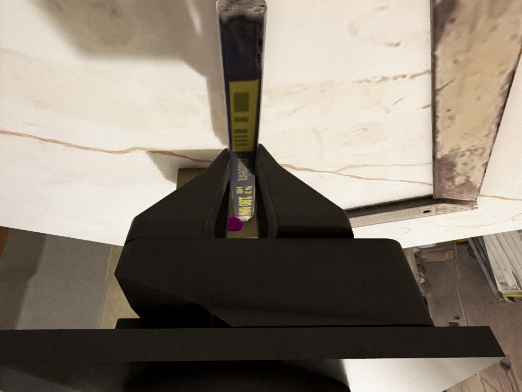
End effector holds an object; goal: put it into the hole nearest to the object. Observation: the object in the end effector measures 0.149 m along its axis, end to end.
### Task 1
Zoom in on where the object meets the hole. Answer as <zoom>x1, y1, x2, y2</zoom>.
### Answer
<zoom>190, 180, 290, 280</zoom>
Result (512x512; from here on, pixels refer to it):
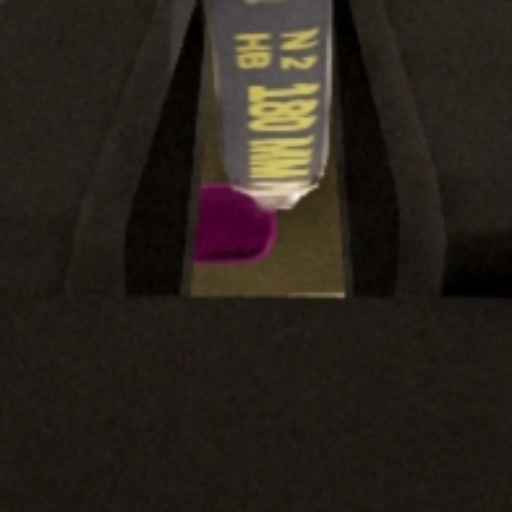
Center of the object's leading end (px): (276, 205)
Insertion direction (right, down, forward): [0.03, 0.38, 0.92]
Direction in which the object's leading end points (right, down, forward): [-0.05, 0.45, 0.89]
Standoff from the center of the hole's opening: 8 mm
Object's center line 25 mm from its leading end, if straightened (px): (258, 141)
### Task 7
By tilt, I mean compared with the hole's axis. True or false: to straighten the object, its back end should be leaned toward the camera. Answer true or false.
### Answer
true
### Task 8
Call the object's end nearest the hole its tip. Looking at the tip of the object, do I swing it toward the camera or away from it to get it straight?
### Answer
Away
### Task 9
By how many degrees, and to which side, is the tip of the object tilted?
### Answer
5.7° to the left
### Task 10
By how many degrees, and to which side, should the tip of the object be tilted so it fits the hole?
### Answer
5.7° to the right
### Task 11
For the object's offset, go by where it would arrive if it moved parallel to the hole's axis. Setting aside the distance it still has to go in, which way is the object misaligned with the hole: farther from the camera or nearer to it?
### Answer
Nearer
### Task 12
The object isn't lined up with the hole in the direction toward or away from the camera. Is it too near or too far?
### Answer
Too near
